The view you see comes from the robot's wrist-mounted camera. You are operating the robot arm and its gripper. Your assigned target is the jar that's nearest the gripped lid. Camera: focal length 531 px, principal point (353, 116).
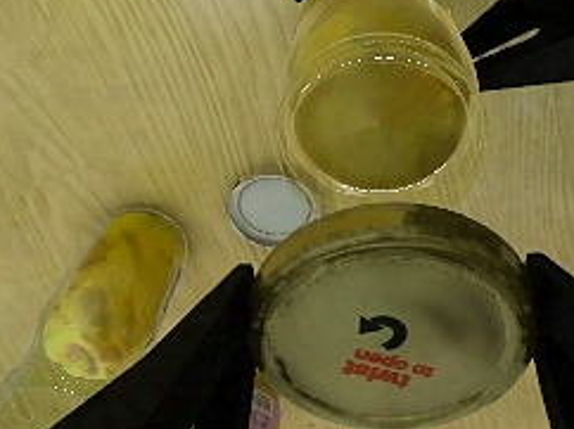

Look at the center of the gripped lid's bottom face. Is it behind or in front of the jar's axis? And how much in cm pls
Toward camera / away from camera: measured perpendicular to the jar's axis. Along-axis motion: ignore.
behind, 1.8 cm
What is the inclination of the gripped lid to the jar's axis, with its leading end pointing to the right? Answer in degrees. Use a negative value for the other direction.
0
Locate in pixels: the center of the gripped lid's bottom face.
(390, 312)
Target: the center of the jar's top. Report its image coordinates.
(381, 152)
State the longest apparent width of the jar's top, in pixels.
213 px
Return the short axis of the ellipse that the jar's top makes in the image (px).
180 px
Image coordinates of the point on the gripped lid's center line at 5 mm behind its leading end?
(391, 333)
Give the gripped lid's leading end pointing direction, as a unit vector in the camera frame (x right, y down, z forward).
[0.01, -0.48, 0.88]
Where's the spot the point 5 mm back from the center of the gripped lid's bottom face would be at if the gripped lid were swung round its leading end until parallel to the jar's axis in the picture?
(391, 333)
